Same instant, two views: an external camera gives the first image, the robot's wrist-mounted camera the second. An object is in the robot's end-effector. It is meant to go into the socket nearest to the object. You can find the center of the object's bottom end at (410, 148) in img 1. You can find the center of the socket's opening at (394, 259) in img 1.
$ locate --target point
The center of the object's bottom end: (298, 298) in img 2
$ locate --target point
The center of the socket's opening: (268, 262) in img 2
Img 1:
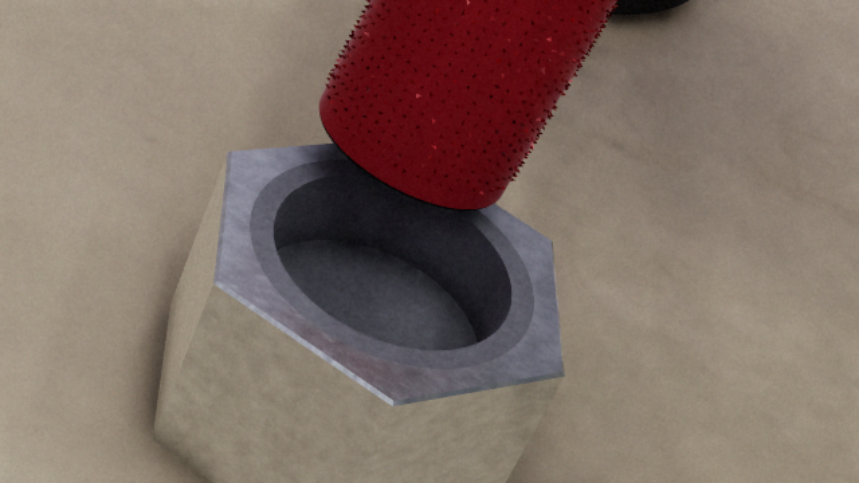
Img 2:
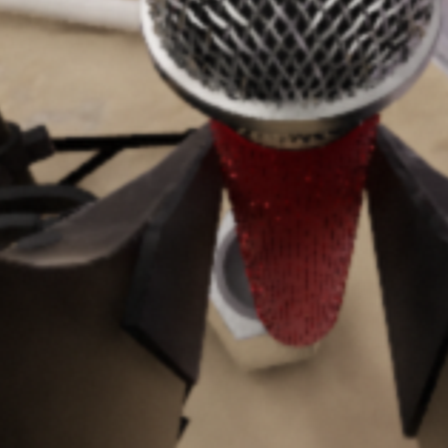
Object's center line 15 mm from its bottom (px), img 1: (446, 82)
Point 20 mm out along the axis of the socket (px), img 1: (433, 174)
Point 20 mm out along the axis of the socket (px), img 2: (266, 242)
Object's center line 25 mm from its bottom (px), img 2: (298, 283)
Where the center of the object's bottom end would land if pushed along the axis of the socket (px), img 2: (298, 305)
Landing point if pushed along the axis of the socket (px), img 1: (398, 174)
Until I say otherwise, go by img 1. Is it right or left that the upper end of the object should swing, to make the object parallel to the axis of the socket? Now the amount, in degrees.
Left, 4.2°
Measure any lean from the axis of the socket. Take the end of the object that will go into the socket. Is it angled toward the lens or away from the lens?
Toward the lens
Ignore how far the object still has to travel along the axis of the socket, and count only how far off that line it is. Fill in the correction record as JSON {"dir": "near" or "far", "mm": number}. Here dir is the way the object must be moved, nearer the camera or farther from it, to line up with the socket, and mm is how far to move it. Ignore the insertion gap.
{"dir": "near", "mm": 24.0}
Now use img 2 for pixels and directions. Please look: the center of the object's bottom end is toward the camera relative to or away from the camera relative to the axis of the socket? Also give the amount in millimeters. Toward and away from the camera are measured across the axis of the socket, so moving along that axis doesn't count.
Toward, 20.4 mm
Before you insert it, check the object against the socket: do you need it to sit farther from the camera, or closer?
Farther
